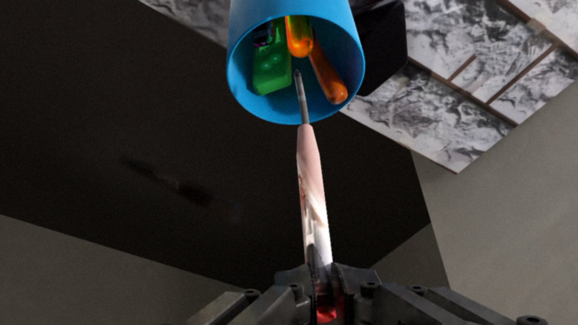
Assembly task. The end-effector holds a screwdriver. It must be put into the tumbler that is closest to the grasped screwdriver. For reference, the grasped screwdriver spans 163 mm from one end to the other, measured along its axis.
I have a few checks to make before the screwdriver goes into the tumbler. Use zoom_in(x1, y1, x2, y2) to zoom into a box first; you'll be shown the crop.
zoom_in(170, 0, 400, 230)
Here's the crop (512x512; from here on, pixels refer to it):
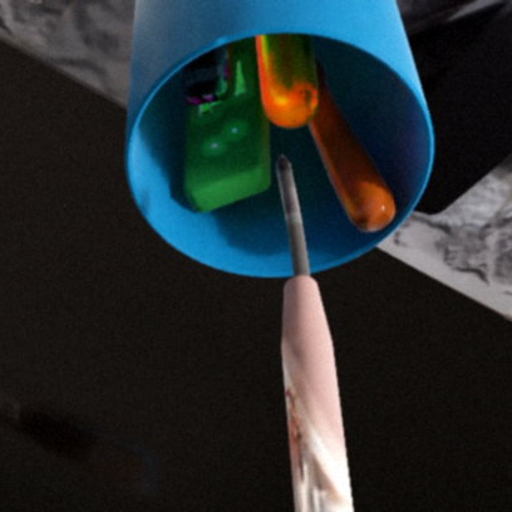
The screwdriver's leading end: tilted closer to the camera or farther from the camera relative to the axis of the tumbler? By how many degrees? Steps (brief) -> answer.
If it were straight, the screwdriver would be seen about 37° from end-on
It's seen about 36° from end-on
Its tail end leans 37 - 36 = 1° closer to the camera, so its leading end points farther from the camera
=> 1° farther
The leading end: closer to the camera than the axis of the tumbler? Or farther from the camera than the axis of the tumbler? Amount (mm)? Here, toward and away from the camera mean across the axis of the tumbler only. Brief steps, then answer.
Leading end at (281, 156), tumbler at (279, 164)
Gap along the axis ≈ 2.0 mm
Pushed straight in, it lands at (281, 152)
Its miss has a component of 12.0 px closer to the camera
Scale that way ≈ 3.01 px/mm
Offset = 12.0 / 3.01 = 4.0 mm
=> 4.0 mm closer
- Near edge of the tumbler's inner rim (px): (266, 34)
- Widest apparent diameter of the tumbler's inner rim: 296 px
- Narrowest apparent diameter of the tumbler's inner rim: 237 px
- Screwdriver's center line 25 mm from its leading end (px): (287, 214)
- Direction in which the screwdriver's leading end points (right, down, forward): [-0.05, -0.71, 0.71]
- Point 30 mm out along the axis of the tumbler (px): (287, 236)
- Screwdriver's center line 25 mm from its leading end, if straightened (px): (288, 216)
